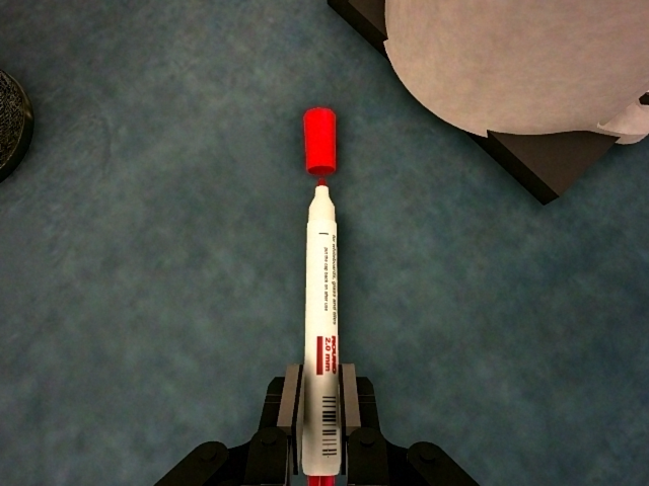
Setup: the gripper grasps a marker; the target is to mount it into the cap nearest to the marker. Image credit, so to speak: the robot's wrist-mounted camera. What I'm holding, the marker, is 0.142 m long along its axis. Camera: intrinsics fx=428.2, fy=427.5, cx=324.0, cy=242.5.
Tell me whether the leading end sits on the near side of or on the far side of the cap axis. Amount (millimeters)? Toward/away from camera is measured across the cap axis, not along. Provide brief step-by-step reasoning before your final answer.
Leading end at [322, 178], cap at [321, 170]
Gap along the axis ≈ 6.5 mm
Pushed straight in, it lands at [321, 166]
Its miss has a component of 3.7 px to the near side
Scale that way ≈ 0.68 px/mm
Offset = 3.7 / 0.68 = 5.4 mm
Answer: 5.4 mm to the near side
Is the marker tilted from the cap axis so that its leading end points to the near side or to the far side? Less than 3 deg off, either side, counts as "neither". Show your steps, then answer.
If it were straight, the marker would be seen about 71° from end-on
It's seen about 59° from end-on
Its back end leans 71 - 59 = 12° to the near side, so its leading end points to the far side
Answer: far side
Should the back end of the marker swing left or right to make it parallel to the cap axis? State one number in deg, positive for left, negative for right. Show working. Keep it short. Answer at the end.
Leading end at [322, 178]
50 mm back along its center line: [321, 270]
If it were straight, that would be at [325, 274]
The difference has a component of 3.4 px left
At about 2.07 px/mm, that's 3.4 / 2.07 = 1.6 mm
Its back end leans asin(1.6 / 50) = 2° that way, so its leading end points right
Answer: -2
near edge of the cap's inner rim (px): [321, 165]
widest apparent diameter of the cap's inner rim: 25 px
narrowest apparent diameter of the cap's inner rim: 9 px
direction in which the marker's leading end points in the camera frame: [0.00, -0.93, 0.38]
